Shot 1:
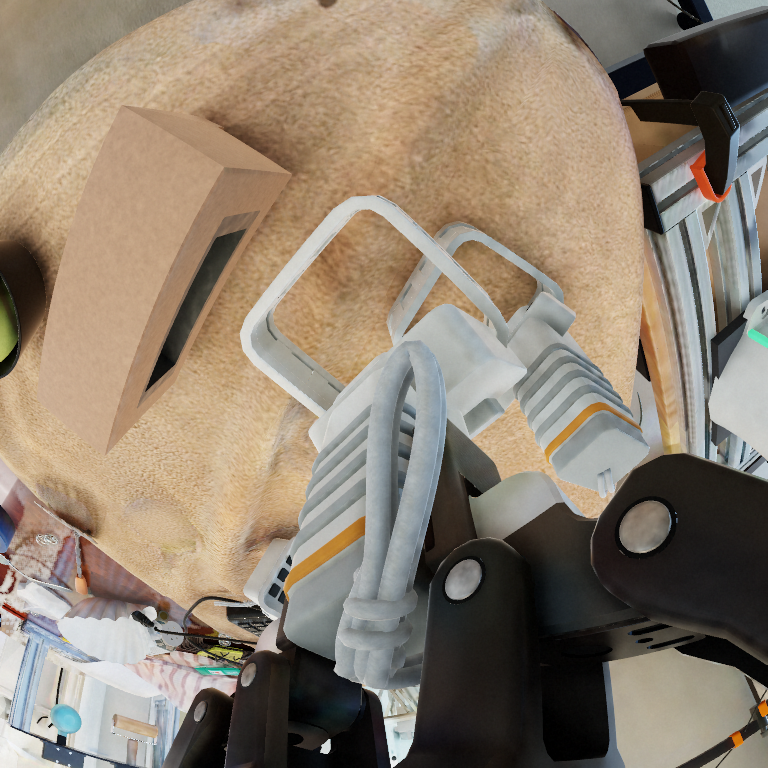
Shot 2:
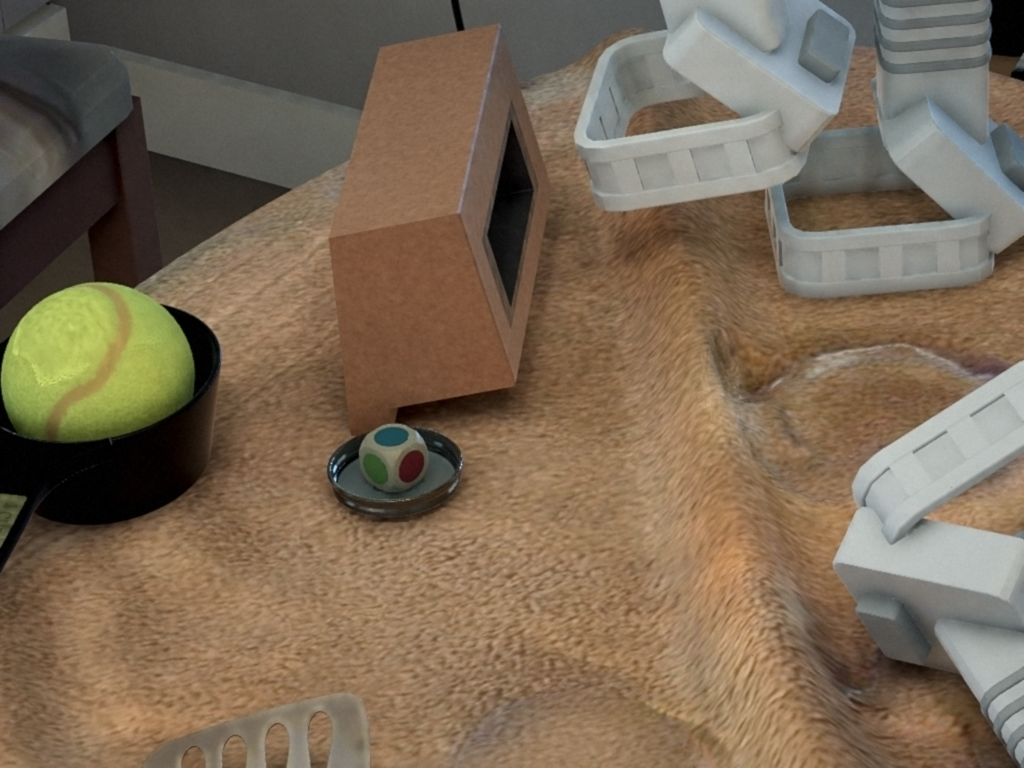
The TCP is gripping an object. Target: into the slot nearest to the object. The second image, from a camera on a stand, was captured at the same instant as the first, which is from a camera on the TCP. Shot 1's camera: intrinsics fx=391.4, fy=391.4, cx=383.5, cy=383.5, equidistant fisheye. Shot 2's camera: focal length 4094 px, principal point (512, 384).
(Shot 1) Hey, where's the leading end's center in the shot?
(296, 258)
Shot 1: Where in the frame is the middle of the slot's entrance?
(190, 312)
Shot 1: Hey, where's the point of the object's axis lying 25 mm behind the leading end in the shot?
(347, 303)
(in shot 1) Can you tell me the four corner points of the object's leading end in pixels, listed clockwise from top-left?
(345, 195), (356, 194), (261, 307), (236, 329)
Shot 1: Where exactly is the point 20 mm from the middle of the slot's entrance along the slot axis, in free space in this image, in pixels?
(227, 338)
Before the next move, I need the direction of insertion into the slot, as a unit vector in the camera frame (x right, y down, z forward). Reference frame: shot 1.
[-0.79, -0.56, -0.25]
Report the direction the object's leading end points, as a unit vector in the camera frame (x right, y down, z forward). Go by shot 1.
[-0.73, -0.62, -0.27]
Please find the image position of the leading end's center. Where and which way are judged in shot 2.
(596, 127)
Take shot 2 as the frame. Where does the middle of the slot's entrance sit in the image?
(511, 211)
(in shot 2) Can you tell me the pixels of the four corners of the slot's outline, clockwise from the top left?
(511, 118), (533, 189), (510, 308), (487, 235)
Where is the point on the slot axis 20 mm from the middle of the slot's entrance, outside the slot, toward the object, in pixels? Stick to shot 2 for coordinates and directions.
(567, 201)
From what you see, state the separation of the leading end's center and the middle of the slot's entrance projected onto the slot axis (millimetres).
26.6 mm
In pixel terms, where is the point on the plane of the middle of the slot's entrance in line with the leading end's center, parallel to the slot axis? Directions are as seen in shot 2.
(523, 141)
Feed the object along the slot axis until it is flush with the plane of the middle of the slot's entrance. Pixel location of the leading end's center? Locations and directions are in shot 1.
(239, 219)
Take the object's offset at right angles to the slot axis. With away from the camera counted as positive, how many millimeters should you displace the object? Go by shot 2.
-39.0 mm
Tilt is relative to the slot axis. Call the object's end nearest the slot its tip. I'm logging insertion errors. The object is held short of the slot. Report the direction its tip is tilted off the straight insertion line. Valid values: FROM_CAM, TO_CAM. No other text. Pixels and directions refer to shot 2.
FROM_CAM
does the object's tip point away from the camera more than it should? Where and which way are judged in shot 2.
yes
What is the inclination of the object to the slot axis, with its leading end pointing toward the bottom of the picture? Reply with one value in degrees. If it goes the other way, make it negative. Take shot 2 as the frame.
-2
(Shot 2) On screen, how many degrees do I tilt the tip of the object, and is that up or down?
2°, down
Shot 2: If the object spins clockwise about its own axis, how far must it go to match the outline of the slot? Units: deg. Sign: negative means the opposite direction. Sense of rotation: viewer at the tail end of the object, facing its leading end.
+1
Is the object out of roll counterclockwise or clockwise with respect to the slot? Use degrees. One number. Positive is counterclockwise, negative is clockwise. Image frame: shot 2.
+1
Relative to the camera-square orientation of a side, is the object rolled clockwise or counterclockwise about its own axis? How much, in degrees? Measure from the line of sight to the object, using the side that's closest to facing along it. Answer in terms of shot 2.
counterclockwise, 29°
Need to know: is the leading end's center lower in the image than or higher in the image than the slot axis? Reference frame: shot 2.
higher
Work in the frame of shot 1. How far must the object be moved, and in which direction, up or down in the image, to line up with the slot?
40.4 mm down
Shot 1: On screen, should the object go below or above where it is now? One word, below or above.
below
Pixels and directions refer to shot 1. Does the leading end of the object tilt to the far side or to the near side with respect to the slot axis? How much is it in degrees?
near side, 1°
